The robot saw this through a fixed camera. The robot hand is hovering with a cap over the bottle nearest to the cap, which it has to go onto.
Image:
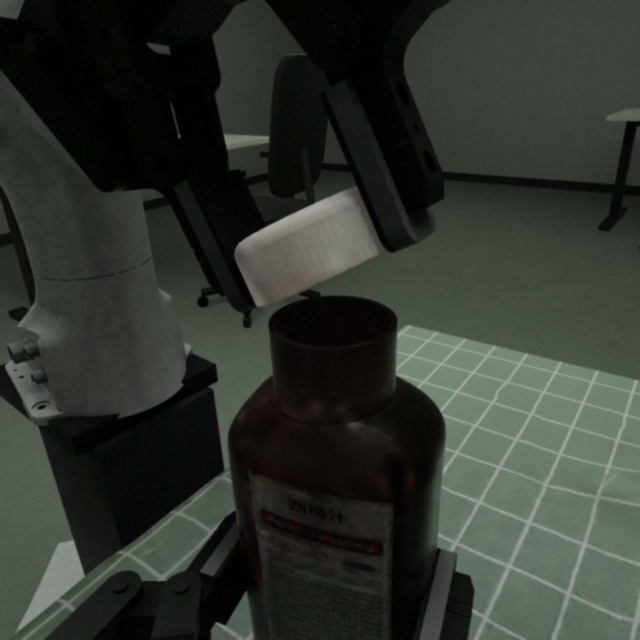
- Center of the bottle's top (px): (332, 319)
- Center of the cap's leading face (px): (330, 272)
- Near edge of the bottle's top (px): (333, 349)
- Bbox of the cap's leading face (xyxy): [257, 238, 405, 307]
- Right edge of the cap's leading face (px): (404, 238)
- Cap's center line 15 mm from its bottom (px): (305, 219)
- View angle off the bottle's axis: 65°
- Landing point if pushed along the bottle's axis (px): (331, 319)
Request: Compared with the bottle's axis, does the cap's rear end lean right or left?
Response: Left
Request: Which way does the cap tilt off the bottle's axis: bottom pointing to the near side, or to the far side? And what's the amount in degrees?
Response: Near side, 15°
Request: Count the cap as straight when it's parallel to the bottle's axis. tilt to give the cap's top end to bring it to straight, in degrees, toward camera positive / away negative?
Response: +15°
